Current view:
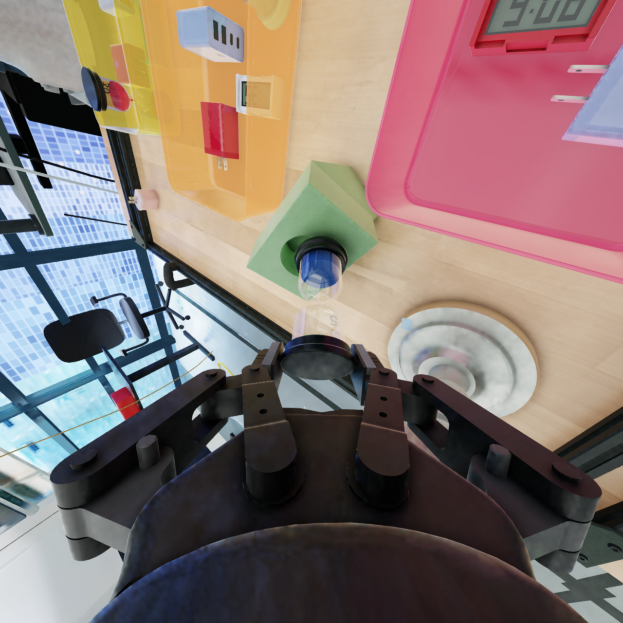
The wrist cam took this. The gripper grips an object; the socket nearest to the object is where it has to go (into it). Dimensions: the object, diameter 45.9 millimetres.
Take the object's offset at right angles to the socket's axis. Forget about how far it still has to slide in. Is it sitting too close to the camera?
Yes

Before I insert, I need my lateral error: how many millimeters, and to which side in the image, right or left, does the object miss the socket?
13 mm, right

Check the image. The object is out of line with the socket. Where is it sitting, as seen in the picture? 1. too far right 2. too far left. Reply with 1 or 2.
1

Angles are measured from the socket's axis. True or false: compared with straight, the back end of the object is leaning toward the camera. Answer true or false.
false

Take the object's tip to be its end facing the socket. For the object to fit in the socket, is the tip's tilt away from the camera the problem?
No

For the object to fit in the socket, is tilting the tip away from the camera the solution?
Yes
